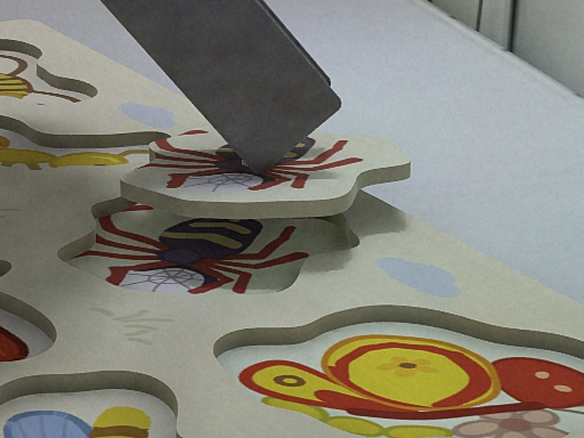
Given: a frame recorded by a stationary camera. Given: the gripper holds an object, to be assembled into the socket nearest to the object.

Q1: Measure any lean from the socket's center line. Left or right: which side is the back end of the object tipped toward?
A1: Left
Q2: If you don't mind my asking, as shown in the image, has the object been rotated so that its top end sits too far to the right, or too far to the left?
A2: Its top end sits 3° too far to the left.
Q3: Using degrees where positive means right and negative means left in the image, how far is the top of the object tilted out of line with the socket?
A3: -3°
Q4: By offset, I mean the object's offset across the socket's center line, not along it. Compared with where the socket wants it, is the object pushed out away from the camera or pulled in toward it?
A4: Pushed out
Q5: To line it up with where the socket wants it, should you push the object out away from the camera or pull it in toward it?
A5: Pull in
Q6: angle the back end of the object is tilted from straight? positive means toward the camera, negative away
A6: -3°
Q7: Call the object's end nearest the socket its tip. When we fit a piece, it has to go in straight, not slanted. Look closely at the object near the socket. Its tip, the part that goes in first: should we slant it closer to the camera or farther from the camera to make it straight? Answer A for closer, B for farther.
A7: B
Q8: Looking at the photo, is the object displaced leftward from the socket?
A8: No
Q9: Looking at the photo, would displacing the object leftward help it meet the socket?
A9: Yes
